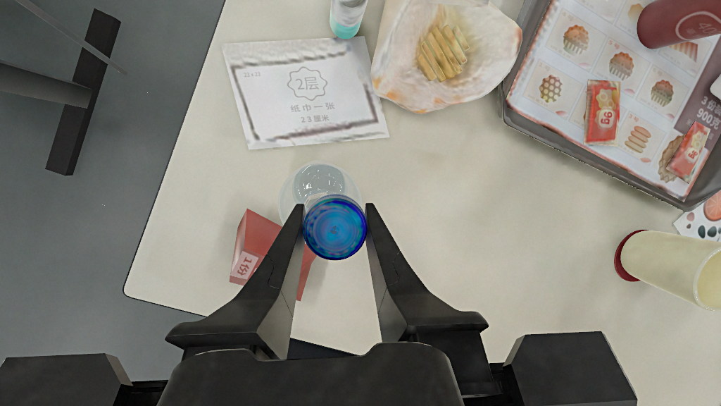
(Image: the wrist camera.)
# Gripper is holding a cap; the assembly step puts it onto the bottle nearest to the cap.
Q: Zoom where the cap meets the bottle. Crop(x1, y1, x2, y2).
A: crop(280, 170, 390, 280)
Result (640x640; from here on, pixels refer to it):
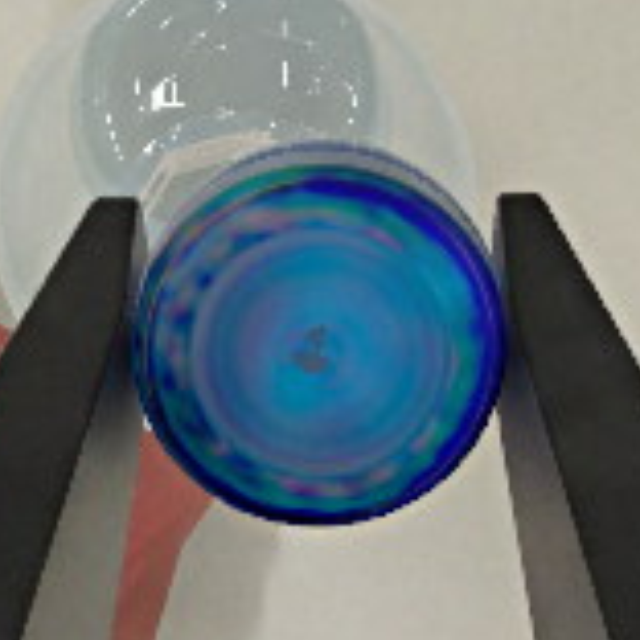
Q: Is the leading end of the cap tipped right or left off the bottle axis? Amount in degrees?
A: 4° right
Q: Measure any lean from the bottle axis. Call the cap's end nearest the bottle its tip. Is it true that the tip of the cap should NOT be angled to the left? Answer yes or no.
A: no
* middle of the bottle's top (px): [240, 261]
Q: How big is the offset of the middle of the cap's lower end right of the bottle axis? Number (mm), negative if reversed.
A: 7.1
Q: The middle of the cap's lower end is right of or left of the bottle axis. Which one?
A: right
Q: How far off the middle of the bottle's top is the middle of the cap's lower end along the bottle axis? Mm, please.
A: Hard to tell when looking along the axis: about 24 to 44 mm. A look from the side would settle it.
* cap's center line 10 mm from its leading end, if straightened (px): [328, 337]
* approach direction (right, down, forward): [-0.14, -0.17, 0.98]
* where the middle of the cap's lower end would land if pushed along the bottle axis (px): [302, 233]
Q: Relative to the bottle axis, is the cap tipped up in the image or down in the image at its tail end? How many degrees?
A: 0°
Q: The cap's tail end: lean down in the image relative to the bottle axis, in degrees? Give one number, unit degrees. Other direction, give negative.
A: 0
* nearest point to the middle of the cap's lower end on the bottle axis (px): [245, 345]
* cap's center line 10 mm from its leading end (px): [321, 337]
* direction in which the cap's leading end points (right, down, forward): [-0.08, -0.17, 0.98]
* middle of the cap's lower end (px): [321, 310]
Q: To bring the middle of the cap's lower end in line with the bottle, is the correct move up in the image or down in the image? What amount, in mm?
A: 3.1 mm down
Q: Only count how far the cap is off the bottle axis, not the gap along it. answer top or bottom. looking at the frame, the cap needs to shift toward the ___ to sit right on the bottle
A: bottom
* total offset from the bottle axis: 7.8 mm
